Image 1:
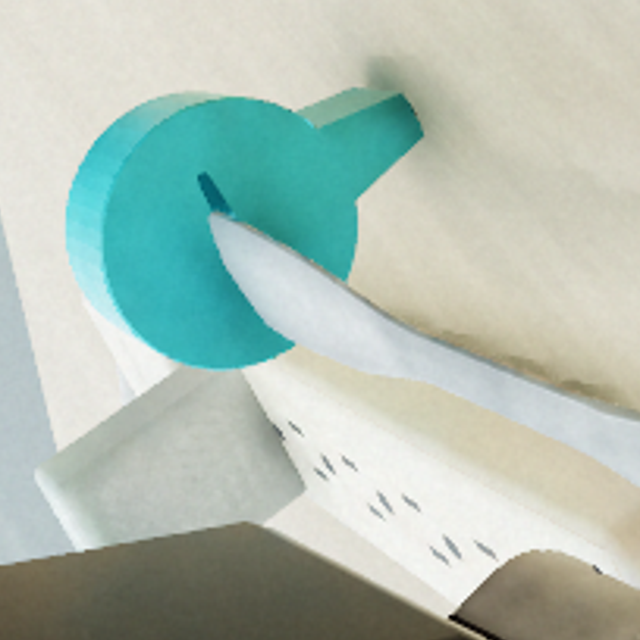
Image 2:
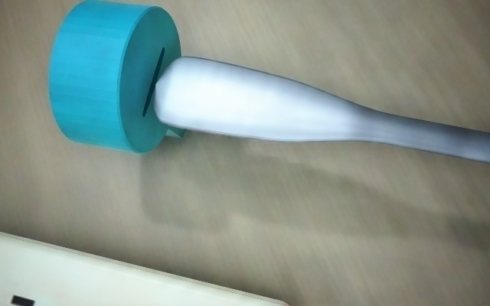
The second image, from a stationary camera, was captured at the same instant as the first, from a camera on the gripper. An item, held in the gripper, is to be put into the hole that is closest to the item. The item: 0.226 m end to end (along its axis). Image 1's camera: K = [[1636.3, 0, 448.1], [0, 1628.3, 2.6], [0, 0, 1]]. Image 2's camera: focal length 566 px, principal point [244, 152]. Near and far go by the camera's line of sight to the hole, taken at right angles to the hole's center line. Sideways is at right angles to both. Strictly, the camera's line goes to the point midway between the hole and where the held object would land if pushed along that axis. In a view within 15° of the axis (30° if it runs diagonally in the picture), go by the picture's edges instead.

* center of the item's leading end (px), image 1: [229, 262]
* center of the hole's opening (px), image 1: [235, 233]
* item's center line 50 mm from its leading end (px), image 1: [378, 326]
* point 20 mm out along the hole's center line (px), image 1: [281, 249]
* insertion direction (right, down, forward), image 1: [-0.47, 0.00, 0.89]
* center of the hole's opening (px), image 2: [154, 81]
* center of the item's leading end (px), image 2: [156, 85]
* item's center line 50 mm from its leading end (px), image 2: [322, 121]
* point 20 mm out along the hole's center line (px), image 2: [216, 90]
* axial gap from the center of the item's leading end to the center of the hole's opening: 0.3 cm
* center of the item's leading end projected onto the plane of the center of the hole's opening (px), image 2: [147, 83]
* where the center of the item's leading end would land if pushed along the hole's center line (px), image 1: [222, 260]
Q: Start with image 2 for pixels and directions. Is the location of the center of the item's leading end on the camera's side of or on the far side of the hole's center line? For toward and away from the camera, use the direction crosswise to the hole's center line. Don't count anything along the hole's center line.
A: camera's side
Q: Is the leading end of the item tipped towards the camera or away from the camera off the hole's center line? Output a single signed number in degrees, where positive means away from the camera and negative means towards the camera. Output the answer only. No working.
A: 0
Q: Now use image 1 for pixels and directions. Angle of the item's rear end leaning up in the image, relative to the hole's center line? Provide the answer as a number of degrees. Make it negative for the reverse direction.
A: -1
